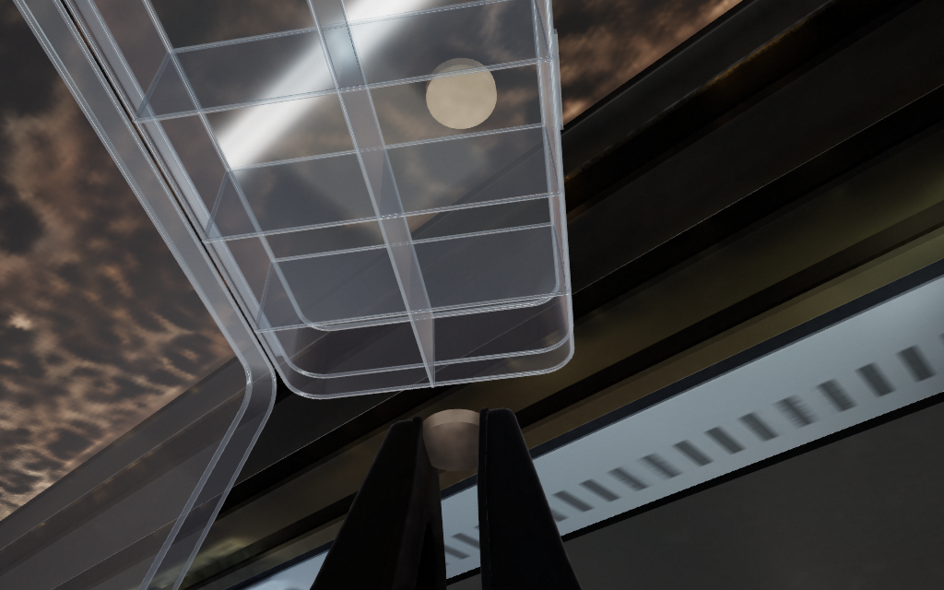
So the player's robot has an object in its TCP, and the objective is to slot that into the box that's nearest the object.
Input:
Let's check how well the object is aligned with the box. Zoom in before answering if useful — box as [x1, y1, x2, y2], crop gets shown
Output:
[220, 100, 640, 520]
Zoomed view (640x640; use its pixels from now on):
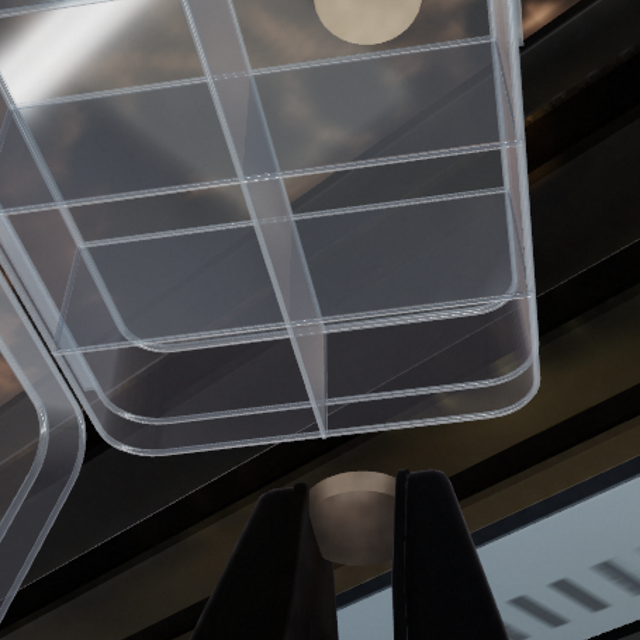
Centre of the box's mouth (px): (395, 241)
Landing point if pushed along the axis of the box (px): (353, 268)
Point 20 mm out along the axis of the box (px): (404, 374)

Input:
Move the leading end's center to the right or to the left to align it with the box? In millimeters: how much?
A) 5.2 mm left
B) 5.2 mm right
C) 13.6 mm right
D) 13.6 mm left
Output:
B

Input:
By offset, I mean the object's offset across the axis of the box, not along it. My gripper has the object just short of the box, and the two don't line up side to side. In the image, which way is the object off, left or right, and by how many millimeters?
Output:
Left, 5.2 mm
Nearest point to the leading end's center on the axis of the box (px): (410, 473)
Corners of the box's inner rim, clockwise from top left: (246, 183), (516, 145), (527, 292), (291, 322)

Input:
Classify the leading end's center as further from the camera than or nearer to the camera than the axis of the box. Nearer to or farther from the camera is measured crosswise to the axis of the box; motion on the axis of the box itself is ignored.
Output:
Further

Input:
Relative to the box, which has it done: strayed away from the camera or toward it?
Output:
away
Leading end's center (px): (360, 499)

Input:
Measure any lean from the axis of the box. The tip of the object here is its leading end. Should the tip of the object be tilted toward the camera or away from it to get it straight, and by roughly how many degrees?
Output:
Toward the camera, 7°

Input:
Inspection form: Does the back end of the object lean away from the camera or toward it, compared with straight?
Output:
The back end leans 7° toward the camera.
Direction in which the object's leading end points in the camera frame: [-0.03, -0.66, 0.75]
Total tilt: 7 degrees
